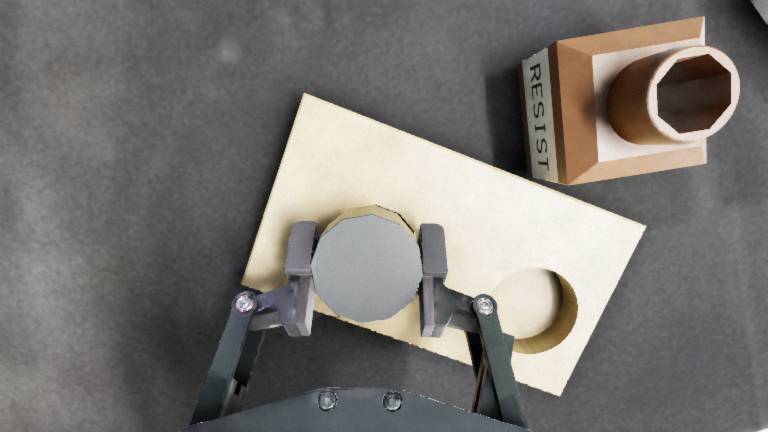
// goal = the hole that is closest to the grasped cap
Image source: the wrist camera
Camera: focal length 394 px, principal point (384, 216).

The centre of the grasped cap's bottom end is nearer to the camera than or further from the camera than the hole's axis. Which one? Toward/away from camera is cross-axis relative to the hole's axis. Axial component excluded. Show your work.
Leading end at (368, 252), hole at (370, 252)
Gap along the axis ≈ 9.8 mm
Pushed straight in, it lands at (369, 245)
Its miss has a component of 7.4 px nearer to the camera
Scale that way ≈ 2.49 px/mm
Offset = 7.4 / 2.49 = 3.0 mm
Final answer: Nearer
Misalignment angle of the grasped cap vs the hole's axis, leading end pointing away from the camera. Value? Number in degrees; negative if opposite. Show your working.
If it were straight, the grasped cap would be seen about 16° from end-on
It's seen about 15° from end-on
Its tail end leans 16 - 15 = 1° nearer to the camera, so its leading end points further from the camera
Final answer: +1
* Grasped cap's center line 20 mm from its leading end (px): (367, 268)
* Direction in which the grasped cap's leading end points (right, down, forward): [-0.01, -0.16, 0.99]
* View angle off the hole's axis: 16 deg
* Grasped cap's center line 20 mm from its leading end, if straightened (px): (366, 269)
